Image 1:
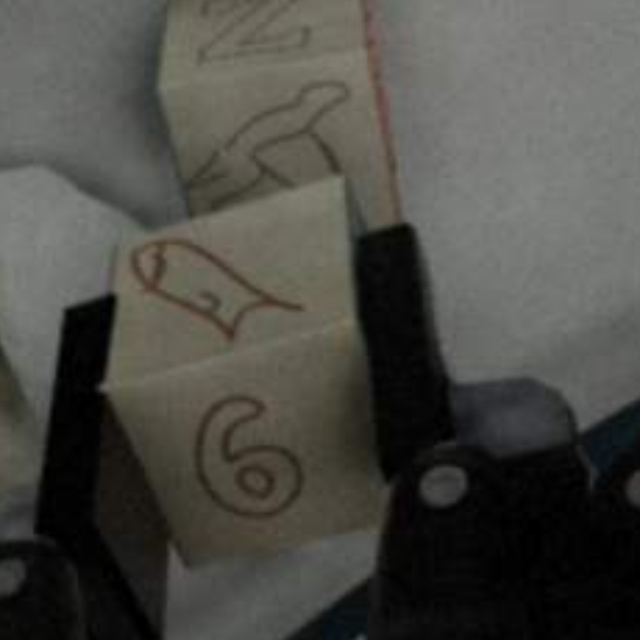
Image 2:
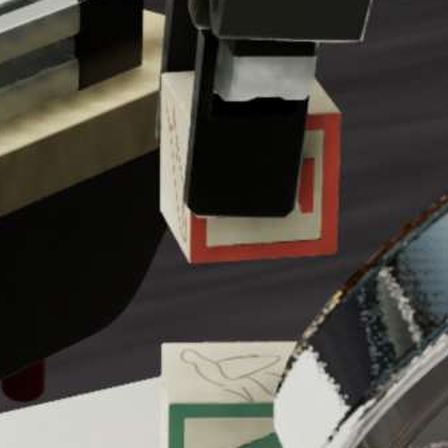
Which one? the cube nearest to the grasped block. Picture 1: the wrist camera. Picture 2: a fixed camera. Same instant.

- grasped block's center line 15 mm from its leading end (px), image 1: (268, 374)
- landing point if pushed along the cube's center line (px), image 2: (243, 374)

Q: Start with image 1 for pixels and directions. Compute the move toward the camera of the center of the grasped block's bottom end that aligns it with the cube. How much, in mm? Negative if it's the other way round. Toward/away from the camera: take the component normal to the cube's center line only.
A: +1.6

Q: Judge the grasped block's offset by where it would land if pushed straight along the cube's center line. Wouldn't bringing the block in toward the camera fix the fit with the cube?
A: Yes

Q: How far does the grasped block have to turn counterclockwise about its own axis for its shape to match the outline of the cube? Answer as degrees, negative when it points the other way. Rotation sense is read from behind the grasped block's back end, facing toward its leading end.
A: -9

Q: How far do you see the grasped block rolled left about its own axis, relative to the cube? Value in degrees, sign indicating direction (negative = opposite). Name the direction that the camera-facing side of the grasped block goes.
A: +9
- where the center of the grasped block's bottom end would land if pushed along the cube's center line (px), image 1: (270, 168)
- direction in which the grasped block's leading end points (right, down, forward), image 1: [0.11, -0.55, 0.83]
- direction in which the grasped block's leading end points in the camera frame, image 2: [0.02, 0.92, 0.38]
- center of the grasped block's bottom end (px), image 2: (246, 231)
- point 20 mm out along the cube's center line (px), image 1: (281, 238)
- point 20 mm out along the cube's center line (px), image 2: (238, 280)
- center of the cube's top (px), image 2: (237, 371)
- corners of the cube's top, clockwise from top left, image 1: (152, 86), (371, 49), (403, 228), (198, 260)
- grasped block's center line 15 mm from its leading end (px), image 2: (248, 161)
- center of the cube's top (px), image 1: (281, 159)
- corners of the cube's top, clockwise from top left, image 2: (160, 341), (304, 340), (316, 402), (167, 403)

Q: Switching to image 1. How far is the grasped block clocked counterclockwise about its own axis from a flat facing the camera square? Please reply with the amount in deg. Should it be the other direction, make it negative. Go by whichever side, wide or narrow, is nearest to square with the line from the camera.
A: +19
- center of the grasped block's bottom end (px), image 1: (268, 299)
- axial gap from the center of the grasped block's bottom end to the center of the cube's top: 31.4 mm
